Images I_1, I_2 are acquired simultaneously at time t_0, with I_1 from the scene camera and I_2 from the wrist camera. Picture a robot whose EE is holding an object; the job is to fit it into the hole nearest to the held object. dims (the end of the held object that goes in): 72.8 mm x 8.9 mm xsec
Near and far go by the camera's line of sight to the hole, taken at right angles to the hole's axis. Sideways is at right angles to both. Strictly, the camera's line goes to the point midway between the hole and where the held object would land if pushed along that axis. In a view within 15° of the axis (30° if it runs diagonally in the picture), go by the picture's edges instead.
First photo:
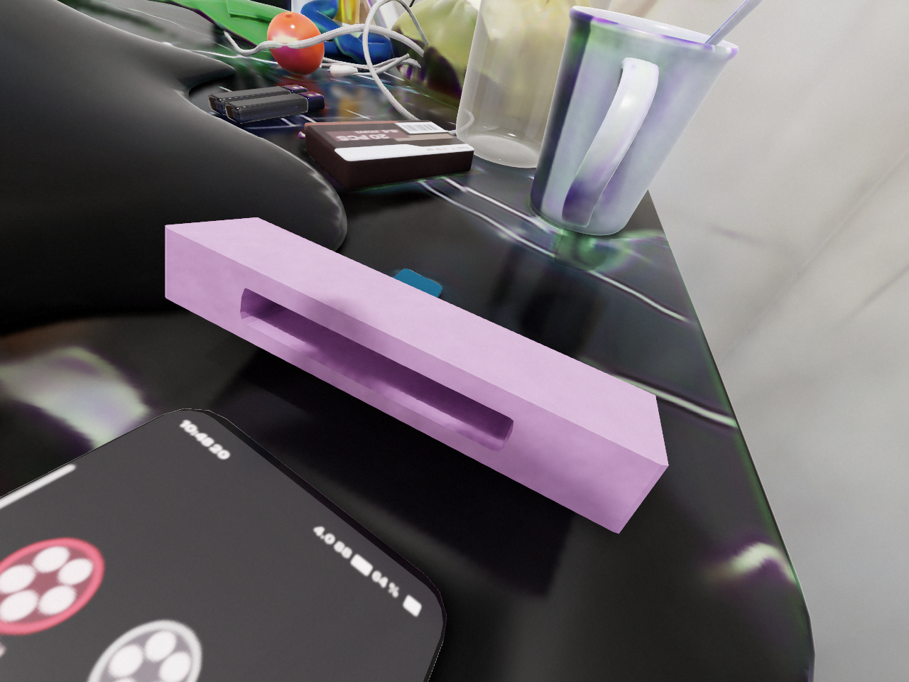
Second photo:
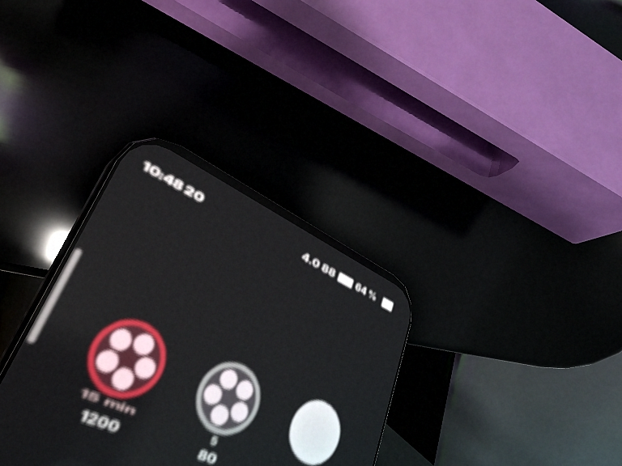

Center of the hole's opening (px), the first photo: [365, 366]
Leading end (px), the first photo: [320, 502]
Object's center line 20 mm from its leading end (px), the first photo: [249, 577]
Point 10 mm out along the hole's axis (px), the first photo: [340, 384]
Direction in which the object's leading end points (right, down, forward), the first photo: [0.34, -0.33, 0.88]
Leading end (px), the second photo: [290, 217]
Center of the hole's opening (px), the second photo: [344, 78]
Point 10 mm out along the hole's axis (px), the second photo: [327, 122]
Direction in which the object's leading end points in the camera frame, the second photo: [0.31, -0.87, 0.38]
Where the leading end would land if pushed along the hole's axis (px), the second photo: [316, 148]
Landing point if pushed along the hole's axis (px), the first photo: [363, 455]

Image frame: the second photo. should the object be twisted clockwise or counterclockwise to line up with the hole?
counterclockwise

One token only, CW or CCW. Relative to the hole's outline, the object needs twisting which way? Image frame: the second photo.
CCW

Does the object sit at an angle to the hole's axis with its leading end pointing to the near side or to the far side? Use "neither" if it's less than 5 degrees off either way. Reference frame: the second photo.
neither

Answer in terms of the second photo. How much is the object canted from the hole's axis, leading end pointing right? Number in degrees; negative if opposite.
0

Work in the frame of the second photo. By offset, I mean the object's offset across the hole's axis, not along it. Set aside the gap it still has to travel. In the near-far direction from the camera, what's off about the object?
It's too far from the camera.

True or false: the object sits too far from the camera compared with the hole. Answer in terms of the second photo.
True

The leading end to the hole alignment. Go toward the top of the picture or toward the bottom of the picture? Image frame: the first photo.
Up

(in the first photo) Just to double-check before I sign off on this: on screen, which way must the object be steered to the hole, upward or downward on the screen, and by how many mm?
Upward, 16.1 mm
